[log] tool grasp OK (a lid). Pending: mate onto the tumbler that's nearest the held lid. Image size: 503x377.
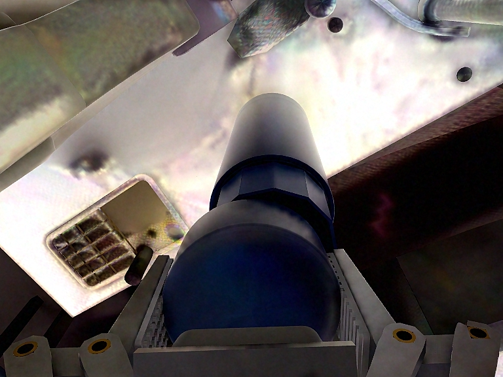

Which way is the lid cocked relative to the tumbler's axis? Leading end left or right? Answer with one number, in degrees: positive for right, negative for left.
-2.6
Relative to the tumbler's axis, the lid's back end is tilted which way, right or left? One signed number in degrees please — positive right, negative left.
2.6
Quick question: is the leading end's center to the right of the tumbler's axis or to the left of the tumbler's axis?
left
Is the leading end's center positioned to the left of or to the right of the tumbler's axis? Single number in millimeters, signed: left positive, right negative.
8.3
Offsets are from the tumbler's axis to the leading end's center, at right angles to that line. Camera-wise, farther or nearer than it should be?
Farther
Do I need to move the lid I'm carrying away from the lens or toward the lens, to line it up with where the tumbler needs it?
I need to move it toward the lens.
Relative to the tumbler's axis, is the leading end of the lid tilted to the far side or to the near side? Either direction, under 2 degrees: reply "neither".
far side
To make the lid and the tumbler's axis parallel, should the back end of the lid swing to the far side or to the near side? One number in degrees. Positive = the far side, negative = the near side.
10.7
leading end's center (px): (251, 270)
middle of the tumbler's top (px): (271, 247)
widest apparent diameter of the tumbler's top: 131 px
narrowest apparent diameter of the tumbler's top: 109 px
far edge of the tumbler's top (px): (268, 298)
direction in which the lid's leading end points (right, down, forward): [0.00, -0.24, 0.97]
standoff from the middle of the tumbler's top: 8.2 mm
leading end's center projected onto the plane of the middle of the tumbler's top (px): (252, 259)
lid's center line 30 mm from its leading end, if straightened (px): (247, 319)
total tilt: 11.0 degrees
